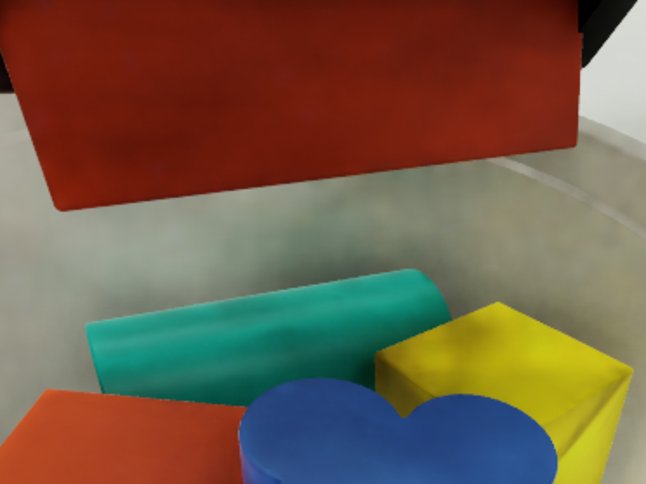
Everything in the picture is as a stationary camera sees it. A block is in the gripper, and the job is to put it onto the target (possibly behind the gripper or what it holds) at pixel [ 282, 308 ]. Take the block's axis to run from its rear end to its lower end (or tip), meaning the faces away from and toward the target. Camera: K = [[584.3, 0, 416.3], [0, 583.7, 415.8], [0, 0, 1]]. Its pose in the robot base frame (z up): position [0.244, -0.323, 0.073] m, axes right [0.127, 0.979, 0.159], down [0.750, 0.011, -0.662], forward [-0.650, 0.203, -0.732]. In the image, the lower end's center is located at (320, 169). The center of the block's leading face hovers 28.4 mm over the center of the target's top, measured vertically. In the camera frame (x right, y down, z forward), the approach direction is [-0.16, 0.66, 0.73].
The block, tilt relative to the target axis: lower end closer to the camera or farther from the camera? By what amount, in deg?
22.3° closer

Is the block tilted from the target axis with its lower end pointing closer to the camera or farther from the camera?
closer

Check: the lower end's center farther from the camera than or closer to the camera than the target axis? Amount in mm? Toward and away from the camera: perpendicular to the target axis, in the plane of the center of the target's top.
8 mm closer

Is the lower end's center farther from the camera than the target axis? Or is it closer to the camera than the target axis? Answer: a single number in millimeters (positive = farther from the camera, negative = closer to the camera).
-8

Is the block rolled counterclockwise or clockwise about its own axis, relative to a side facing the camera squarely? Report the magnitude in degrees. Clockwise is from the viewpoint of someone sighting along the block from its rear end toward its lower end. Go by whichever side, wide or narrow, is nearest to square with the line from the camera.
20.4° counterclockwise

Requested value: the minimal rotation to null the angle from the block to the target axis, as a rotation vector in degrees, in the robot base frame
[-10, 22, 0]

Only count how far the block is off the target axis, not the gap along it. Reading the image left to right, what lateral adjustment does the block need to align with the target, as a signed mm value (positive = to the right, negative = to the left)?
-5 mm

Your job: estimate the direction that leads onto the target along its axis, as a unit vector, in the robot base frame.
[0.00, 0.00, -1.00]

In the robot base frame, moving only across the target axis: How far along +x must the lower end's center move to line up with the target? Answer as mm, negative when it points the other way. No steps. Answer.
-8

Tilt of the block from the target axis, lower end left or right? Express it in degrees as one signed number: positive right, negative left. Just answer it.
10.1

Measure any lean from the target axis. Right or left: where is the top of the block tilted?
left
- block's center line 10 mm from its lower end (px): (307, 78)
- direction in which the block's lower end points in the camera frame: [0.07, 0.89, 0.46]
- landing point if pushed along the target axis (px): (313, 339)
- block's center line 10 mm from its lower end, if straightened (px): (323, 84)
